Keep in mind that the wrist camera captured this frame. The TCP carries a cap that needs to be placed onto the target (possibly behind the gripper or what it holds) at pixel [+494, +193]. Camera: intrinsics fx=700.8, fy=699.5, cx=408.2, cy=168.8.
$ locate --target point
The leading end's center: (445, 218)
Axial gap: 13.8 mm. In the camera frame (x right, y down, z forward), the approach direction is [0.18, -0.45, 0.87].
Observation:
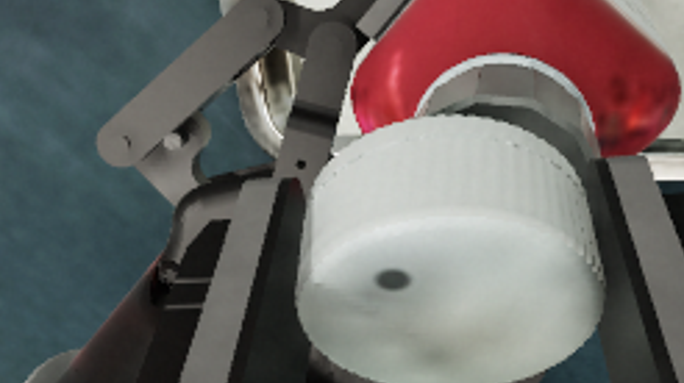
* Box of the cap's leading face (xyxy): [306, 112, 585, 298]
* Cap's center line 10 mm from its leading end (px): (448, 272)
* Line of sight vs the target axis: 29 degrees
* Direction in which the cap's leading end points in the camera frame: [0.00, -0.70, 0.72]
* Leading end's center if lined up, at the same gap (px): (488, 237)
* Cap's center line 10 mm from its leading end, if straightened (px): (435, 256)
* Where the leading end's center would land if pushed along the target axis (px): (456, 175)
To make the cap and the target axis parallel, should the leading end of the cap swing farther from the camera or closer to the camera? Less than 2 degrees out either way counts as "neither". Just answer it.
Farther
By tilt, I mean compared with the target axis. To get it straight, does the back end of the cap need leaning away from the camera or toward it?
Toward the camera
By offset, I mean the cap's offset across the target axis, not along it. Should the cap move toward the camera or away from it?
away
